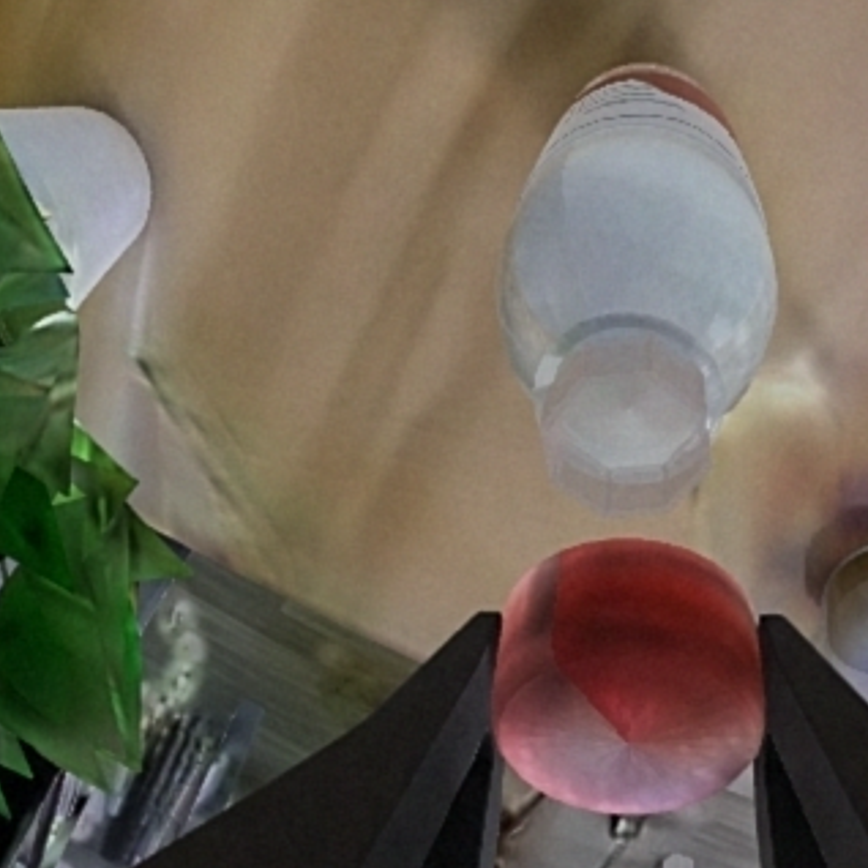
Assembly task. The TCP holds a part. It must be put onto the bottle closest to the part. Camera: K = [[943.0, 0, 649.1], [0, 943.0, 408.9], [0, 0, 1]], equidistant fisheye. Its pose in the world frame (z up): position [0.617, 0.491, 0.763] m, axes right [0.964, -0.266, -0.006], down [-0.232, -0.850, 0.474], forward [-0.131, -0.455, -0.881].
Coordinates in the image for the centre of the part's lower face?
[630, 636]
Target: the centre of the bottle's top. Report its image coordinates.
[625, 448]
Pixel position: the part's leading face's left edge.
[500, 631]
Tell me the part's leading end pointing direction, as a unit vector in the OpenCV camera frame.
[-0.01, -0.53, 0.85]
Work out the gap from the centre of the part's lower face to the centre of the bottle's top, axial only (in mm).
34.6 mm
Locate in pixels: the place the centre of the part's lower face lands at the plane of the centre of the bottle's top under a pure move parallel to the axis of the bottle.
[635, 487]
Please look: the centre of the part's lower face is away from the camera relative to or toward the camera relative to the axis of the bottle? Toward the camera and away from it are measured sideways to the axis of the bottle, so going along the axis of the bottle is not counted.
Away
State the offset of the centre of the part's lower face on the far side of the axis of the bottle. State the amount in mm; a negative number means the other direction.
7.0
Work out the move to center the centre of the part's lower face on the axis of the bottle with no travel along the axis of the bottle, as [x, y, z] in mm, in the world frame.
[0.5, 7.2, 0.0]
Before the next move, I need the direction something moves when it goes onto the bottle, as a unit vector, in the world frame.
[0.00, 0.00, -1.00]
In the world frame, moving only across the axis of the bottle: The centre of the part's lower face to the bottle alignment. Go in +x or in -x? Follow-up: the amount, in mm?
+x, 0.5 mm
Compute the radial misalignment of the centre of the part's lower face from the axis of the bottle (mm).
7.2 mm
